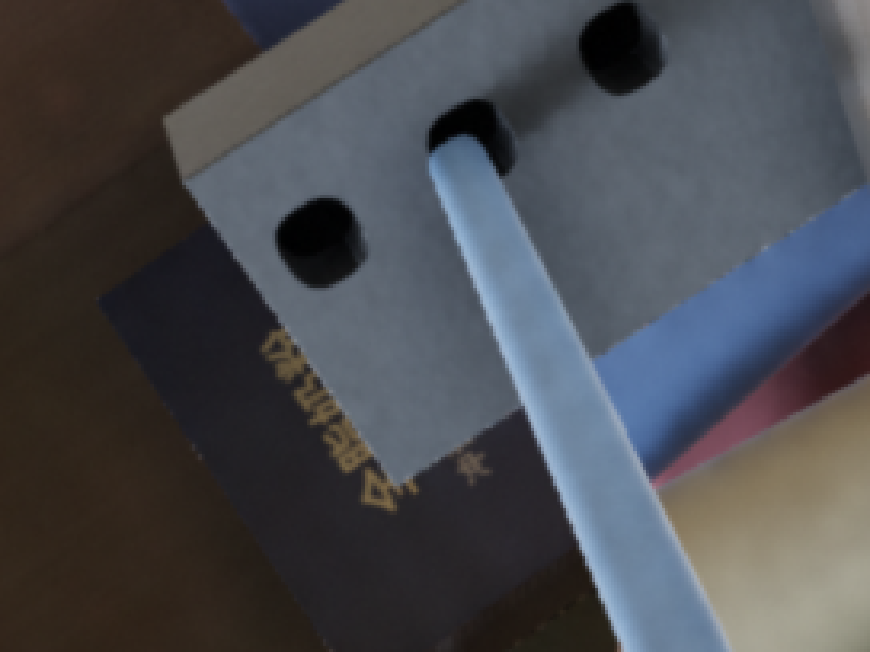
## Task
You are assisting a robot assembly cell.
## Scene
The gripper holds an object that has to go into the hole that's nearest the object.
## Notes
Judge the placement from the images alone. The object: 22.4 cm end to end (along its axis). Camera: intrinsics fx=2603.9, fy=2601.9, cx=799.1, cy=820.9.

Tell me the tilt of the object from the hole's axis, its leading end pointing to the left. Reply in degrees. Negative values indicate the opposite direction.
1
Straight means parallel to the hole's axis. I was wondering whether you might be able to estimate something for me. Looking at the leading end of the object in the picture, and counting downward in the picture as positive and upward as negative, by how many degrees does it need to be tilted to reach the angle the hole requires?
+11°
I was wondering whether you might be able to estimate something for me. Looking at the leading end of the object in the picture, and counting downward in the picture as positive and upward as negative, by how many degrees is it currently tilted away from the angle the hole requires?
-11°
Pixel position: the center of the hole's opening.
(473, 146)
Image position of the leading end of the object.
(457, 160)
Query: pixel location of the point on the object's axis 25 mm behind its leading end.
(518, 295)
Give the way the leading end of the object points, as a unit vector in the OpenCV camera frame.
[-0.28, -0.60, 0.75]
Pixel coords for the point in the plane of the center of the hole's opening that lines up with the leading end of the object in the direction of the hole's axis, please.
(454, 156)
